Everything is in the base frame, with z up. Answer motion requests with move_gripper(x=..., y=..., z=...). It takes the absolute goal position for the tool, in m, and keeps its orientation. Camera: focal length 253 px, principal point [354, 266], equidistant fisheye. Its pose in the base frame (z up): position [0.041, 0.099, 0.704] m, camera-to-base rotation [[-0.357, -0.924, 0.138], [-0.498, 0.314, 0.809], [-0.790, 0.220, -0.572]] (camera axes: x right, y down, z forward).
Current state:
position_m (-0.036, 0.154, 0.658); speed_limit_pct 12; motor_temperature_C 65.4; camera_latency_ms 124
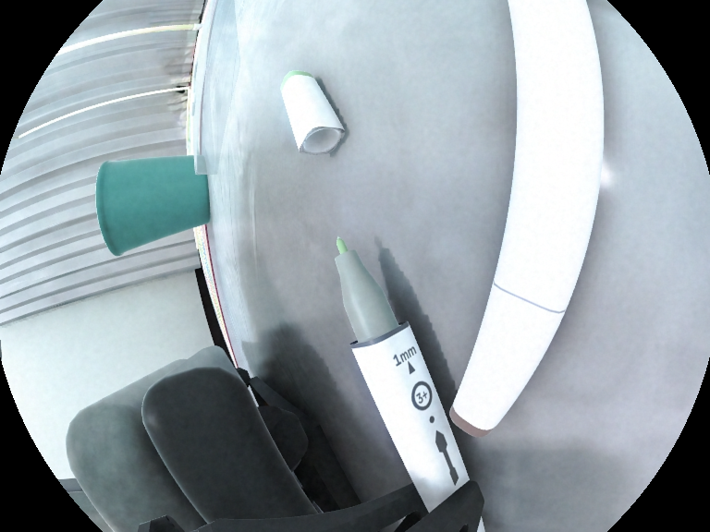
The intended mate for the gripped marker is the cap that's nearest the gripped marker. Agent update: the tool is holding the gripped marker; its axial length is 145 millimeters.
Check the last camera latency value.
124 ms

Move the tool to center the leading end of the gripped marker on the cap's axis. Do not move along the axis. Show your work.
Now at (-0.036, 0.154, 0.658)
Move by (0.000, -0.002, -0.006)
x: -0.036 + 0.000 = -0.036
y: 0.154 - 0.002 = 0.152
z: 0.658 - 0.006 = 0.652
=> move_gripper(x=-0.036, y=0.152, z=0.652)
